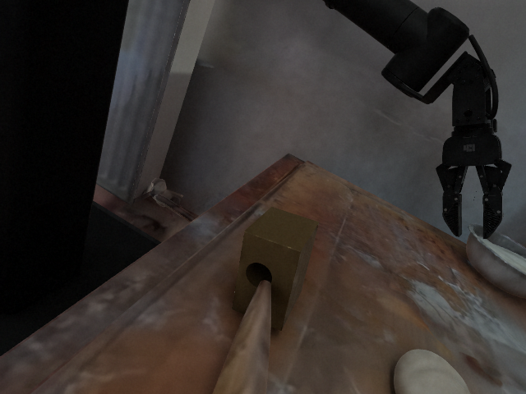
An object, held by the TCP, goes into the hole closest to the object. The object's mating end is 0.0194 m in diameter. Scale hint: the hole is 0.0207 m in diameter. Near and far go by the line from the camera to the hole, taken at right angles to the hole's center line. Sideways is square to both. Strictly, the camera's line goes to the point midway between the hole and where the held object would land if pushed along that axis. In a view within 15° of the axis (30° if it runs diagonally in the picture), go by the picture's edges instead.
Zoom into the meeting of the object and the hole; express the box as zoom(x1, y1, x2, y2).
zoom(200, 250, 320, 370)
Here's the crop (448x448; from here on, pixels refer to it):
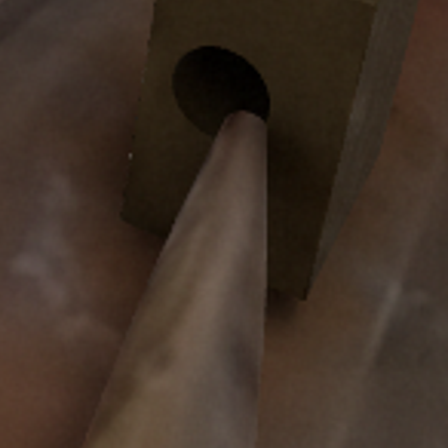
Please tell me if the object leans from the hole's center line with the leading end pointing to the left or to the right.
left
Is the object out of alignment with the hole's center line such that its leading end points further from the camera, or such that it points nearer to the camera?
nearer
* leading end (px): (246, 120)
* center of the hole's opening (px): (220, 94)
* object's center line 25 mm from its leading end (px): (223, 222)
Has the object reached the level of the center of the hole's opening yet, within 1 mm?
yes
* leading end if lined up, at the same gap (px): (219, 95)
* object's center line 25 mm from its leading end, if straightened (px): (193, 195)
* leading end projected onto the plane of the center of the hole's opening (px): (247, 119)
